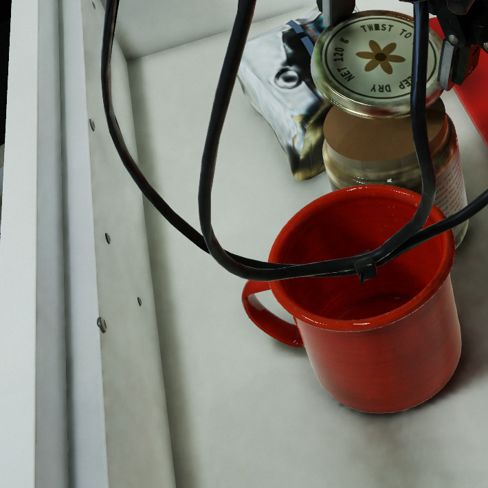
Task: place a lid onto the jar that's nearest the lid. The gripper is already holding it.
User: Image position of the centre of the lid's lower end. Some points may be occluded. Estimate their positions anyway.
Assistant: (379, 67)
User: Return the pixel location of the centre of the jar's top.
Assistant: (383, 119)
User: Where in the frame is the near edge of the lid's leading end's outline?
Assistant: (387, 120)
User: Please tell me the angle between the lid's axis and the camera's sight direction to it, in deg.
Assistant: 43°
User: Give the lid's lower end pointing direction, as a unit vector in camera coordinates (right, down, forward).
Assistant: [-0.01, 0.59, 0.80]
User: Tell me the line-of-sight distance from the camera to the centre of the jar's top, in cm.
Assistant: 54.2 cm
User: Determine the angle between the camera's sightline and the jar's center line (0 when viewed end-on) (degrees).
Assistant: 51°
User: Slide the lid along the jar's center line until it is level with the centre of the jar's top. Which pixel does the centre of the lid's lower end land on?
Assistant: (386, 102)
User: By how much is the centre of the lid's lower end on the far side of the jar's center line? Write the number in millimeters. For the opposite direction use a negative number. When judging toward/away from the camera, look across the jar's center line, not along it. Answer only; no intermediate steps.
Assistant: 13.7
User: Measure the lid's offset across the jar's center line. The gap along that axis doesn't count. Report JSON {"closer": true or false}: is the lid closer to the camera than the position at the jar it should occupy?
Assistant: {"closer": false}
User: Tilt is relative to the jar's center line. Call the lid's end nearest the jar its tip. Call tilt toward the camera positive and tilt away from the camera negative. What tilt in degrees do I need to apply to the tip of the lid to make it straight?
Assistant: +12°
